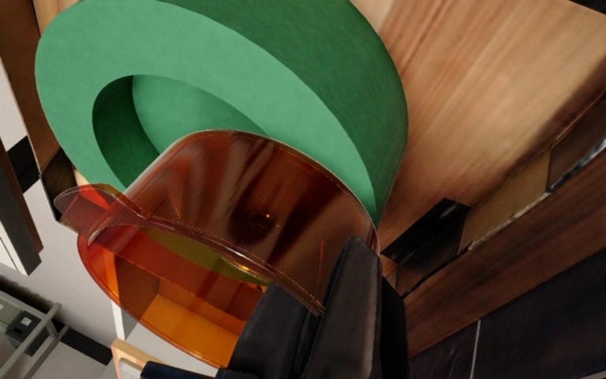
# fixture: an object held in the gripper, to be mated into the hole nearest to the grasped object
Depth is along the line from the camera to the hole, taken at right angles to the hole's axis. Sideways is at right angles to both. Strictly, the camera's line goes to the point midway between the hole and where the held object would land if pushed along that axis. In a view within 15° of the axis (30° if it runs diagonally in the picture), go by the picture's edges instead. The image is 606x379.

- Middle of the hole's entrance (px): [197, 180]
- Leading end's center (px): [266, 219]
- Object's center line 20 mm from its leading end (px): [240, 266]
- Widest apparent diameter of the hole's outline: 249 px
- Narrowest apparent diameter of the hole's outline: 134 px
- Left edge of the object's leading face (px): [166, 155]
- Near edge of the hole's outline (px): [234, 107]
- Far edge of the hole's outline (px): [173, 228]
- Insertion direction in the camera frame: [0.37, -0.69, 0.62]
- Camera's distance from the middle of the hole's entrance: 15.8 cm
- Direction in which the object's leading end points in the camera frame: [0.36, -0.69, 0.63]
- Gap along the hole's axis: 2 mm
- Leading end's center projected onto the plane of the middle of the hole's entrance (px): [269, 214]

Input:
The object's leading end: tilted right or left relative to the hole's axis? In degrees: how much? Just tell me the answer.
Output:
0.6° left

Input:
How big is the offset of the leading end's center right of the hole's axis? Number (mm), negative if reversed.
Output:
27

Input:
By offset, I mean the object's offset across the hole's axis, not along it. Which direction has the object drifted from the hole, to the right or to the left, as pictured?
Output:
It has drifted to the right.
